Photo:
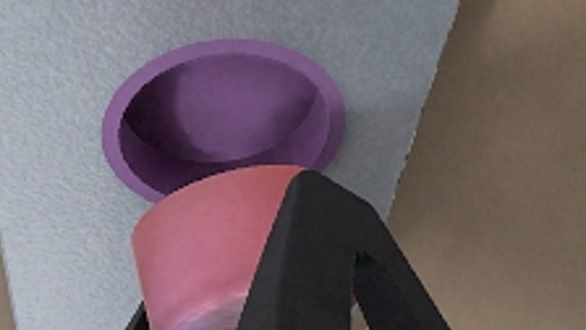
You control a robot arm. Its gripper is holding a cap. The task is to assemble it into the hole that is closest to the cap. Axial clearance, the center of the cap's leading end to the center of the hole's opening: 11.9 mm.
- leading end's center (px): (234, 222)
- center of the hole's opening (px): (225, 135)
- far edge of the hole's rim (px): (235, 204)
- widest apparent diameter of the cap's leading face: 210 px
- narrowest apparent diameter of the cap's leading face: 91 px
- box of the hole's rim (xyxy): [118, 53, 329, 204]
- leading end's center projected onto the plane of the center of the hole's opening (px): (226, 167)
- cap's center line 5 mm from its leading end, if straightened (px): (237, 246)
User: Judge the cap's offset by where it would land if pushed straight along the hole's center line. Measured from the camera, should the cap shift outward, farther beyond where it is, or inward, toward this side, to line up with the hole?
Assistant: Inward
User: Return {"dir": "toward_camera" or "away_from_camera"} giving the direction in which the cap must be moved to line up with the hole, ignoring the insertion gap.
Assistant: {"dir": "toward_camera"}
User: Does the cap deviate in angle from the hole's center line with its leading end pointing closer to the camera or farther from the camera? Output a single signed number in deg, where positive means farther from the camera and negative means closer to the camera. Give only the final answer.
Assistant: -14
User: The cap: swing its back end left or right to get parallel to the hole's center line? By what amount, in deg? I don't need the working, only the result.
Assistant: left, 8°
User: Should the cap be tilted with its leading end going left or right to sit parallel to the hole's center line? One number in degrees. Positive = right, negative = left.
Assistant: 8
